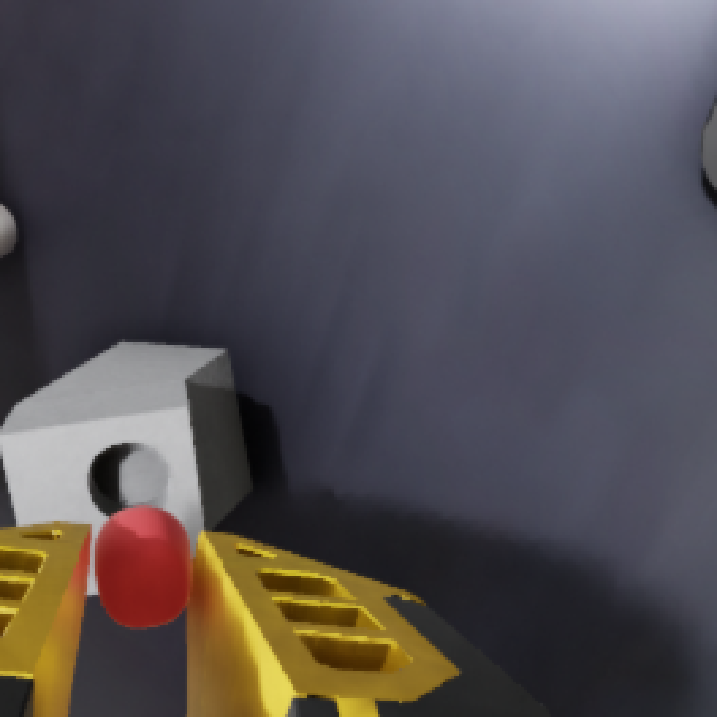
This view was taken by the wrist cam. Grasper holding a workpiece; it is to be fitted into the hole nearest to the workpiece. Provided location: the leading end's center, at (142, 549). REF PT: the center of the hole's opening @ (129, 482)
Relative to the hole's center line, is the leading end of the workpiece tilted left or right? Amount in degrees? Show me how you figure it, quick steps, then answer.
Leading end at (142, 549)
10 mm back along its center line: (143, 574)
If it were straight, that would be at (142, 576)
The difference has a component of 1.1 px right
At about 6.38 px/mm, that's 1.1 / 6.38 = 0.2 mm
Its tail end leans asin(0.2 / 10) = 1° that way, so its leading end points left
=> Left, 1°
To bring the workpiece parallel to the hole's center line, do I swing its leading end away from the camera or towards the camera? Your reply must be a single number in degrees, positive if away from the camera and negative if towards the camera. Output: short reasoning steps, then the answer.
Leading end at (142, 549)
10 mm back along its center line: (143, 574)
If it were straight, that would be at (142, 576)
The difference has a component of 2.0 px towards the camera
At about 5.71 px/mm, that's 2.0 / 5.71 = 0.4 mm
Its tail end leans asin(0.4 / 10) = 2° that way, so its leading end points away from the camera
=> -2
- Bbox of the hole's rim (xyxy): [87, 442, 172, 521]
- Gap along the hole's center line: 33.7 mm
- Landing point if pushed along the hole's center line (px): (144, 481)
